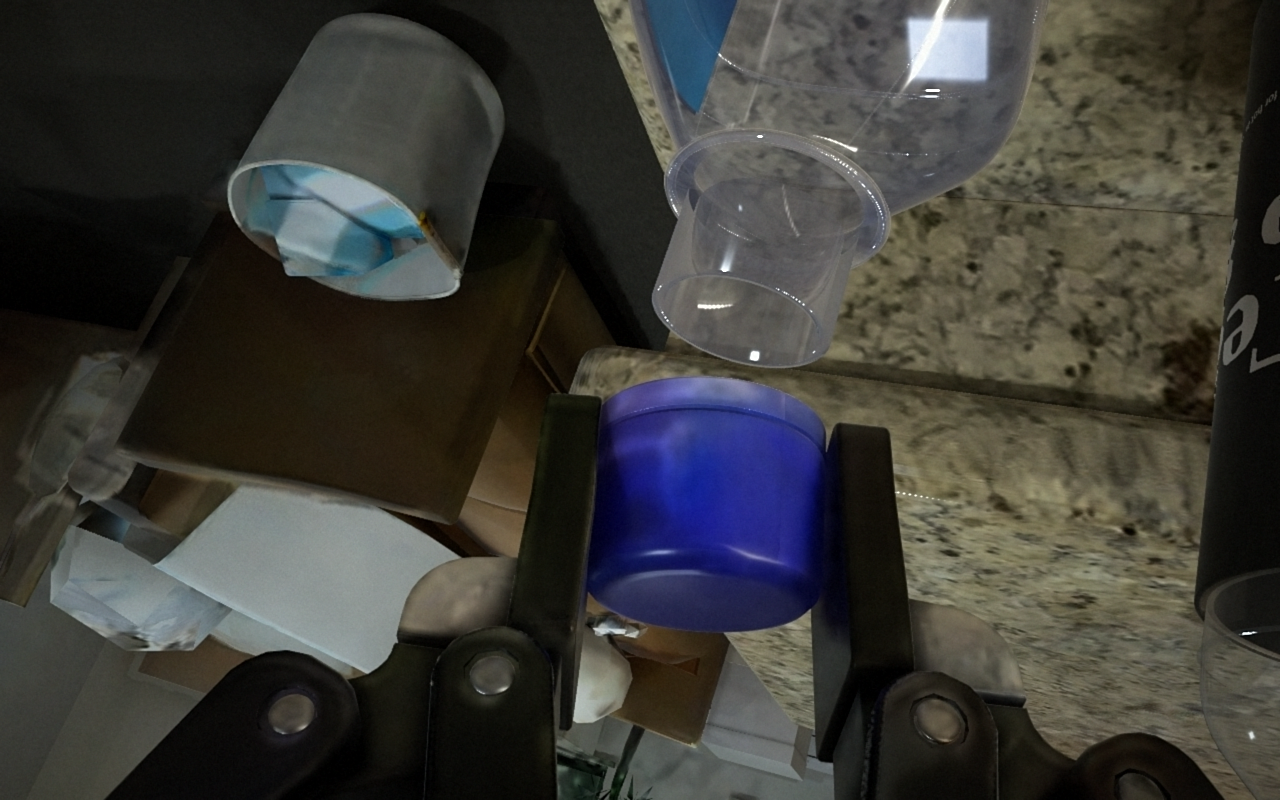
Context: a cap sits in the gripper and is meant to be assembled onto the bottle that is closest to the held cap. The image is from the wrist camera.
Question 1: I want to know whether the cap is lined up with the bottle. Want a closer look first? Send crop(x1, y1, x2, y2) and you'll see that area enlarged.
crop(520, 120, 990, 590)
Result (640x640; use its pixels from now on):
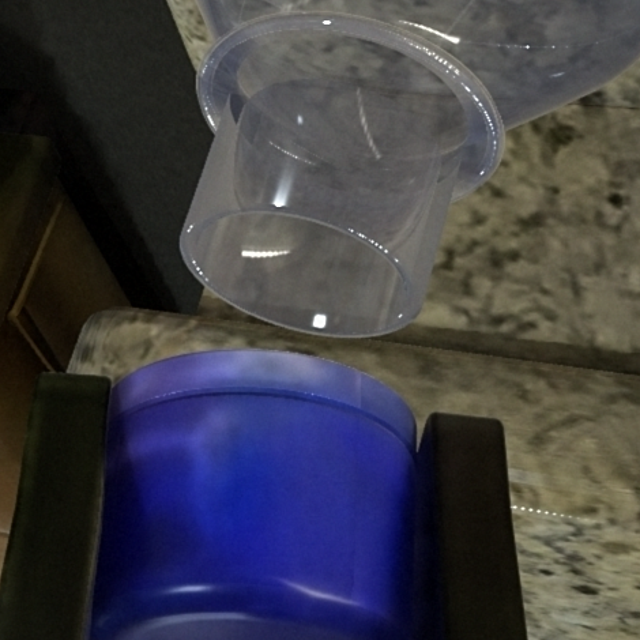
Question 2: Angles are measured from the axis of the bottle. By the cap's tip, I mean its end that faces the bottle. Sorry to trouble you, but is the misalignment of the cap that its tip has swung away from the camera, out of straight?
Yes
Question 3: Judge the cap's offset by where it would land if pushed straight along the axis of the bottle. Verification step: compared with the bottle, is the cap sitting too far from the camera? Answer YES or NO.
YES
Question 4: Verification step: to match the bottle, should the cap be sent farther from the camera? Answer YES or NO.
NO
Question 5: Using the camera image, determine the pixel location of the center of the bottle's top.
(299, 274)
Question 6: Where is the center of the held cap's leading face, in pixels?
(257, 425)
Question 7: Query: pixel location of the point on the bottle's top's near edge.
(318, 212)
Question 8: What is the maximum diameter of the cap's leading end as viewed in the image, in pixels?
316 px
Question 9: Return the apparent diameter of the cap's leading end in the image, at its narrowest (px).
142 px
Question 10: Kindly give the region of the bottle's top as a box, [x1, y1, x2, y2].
[180, 202, 423, 337]
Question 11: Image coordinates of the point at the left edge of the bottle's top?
(179, 238)
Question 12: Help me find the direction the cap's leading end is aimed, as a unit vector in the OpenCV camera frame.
[0.08, -0.88, 0.47]
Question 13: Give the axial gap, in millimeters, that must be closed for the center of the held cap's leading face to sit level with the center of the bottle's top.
16.2 mm
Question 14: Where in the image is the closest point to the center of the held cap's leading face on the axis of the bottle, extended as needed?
(256, 417)
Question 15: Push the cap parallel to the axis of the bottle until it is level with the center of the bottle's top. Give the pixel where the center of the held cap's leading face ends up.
(300, 283)
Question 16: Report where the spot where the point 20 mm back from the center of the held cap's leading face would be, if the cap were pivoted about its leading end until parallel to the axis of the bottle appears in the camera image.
(199, 617)
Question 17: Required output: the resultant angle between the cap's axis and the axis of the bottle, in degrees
13°
